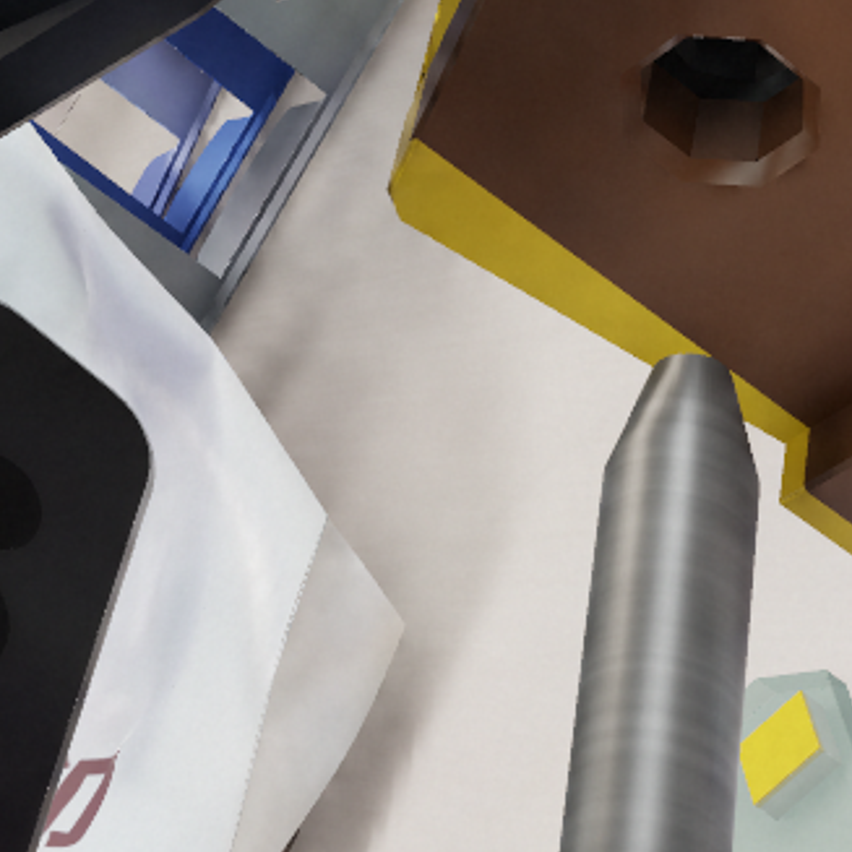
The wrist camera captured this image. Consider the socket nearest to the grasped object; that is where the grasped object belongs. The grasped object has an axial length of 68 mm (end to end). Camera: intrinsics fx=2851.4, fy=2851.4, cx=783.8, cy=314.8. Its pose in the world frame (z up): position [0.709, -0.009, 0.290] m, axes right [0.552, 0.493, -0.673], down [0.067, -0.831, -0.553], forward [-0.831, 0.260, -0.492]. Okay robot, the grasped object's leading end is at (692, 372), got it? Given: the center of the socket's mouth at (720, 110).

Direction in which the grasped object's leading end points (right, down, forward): [0.06, -0.79, 0.60]
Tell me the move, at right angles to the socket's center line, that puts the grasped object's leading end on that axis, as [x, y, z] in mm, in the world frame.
[5.3, 3.7, 6.1]
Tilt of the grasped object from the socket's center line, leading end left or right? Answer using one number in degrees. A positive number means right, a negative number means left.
-2
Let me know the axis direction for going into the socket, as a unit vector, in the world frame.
[-0.57, 0.82, 0.00]
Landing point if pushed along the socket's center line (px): (710, 247)
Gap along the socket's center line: 0.81 cm
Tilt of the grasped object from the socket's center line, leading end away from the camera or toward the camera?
Toward
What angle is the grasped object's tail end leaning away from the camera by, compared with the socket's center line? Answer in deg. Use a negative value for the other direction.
6
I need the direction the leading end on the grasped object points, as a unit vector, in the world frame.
[-0.52, 0.85, 0.10]
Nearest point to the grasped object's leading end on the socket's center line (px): (701, 236)
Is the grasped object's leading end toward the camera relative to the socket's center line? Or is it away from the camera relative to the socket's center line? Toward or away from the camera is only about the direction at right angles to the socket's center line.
Away
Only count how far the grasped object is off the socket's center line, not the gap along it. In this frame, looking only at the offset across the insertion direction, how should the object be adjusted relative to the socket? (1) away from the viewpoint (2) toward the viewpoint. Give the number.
2
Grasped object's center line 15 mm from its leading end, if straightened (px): (654, 635)
